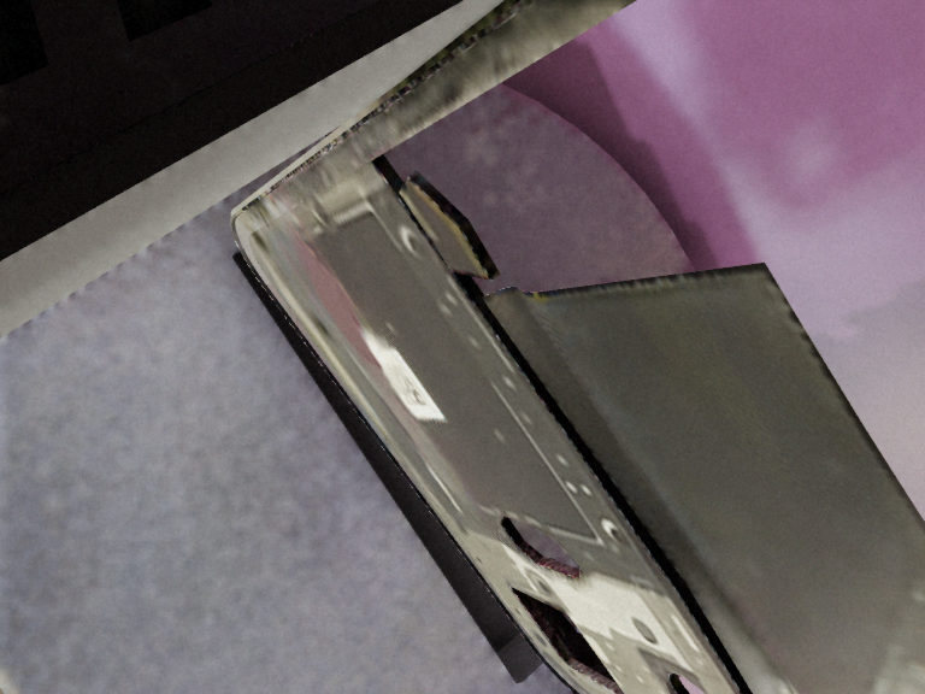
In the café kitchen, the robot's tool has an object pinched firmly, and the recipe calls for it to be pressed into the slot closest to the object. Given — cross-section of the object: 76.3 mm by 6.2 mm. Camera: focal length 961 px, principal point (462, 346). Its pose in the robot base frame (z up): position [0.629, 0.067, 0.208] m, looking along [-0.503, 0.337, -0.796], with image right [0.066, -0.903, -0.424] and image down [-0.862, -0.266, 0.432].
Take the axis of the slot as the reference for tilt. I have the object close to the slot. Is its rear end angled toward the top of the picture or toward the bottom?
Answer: Bottom

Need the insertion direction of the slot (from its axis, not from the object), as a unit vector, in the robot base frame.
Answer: [-0.54, 0.65, -0.53]

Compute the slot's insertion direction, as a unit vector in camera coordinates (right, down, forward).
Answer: [-0.40, 0.06, 0.91]

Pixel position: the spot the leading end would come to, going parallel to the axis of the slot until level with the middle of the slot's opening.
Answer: (355, 450)

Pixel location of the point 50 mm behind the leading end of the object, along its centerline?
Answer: (656, 511)

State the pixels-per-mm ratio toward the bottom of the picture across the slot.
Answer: 6.4

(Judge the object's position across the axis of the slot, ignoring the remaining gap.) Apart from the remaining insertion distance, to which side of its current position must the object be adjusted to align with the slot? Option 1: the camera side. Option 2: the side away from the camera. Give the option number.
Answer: 2

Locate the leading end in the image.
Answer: (419, 459)

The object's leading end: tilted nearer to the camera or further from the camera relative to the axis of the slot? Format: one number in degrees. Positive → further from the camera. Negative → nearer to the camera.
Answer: -1

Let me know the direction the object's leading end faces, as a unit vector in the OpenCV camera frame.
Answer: [-0.42, 0.02, 0.91]

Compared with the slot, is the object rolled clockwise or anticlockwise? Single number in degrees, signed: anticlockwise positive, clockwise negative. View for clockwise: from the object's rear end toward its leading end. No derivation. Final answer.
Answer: 4

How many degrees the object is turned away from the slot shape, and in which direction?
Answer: 4° counterclockwise

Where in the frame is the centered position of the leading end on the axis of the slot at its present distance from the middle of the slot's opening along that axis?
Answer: (484, 467)

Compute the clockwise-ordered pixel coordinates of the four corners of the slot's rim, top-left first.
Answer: (230, 254), (296, 213), (570, 637), (518, 686)

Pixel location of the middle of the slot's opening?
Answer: (411, 457)

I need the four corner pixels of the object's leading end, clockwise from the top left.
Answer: (235, 252), (277, 222), (578, 637), (546, 670)

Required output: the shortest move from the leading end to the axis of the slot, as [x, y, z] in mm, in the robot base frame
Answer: [-2.5, -6.7, -5.7]
